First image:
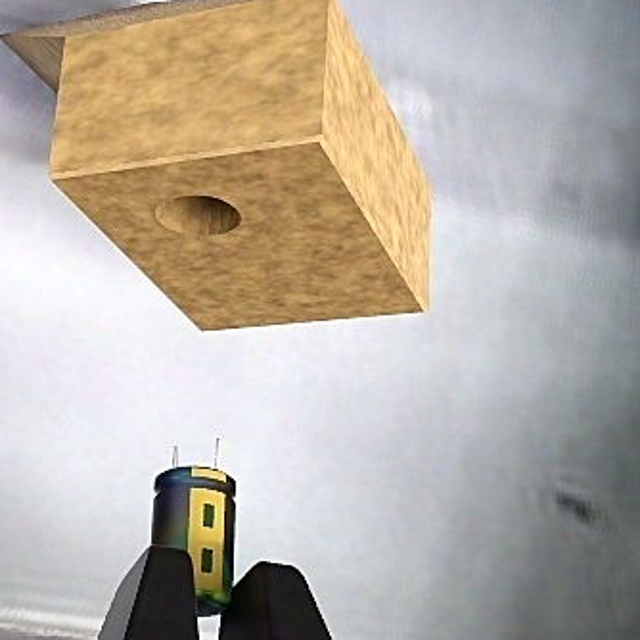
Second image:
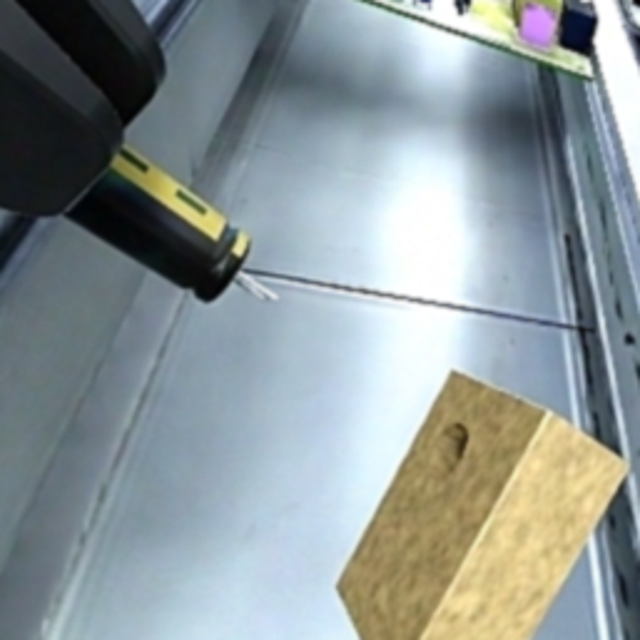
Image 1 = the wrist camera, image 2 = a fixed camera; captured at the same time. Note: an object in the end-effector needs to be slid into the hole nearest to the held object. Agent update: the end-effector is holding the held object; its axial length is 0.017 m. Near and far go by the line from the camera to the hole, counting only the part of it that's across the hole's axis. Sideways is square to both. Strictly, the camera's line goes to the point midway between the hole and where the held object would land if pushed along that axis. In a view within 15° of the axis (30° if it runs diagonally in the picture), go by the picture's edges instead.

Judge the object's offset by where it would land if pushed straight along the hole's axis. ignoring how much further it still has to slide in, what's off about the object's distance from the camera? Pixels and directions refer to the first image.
it's too close

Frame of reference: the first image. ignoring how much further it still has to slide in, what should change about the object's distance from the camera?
make it farther

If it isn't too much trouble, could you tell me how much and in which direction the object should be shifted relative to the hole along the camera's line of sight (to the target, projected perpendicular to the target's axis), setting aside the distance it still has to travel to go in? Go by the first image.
8 mm away from the camera

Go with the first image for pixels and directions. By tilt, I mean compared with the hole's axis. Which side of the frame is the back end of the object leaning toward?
Right

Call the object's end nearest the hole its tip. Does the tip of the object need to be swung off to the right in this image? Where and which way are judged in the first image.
Yes.

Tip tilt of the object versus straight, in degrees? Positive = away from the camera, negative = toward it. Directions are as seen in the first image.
+6°

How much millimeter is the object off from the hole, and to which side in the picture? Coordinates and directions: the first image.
2 mm to the right
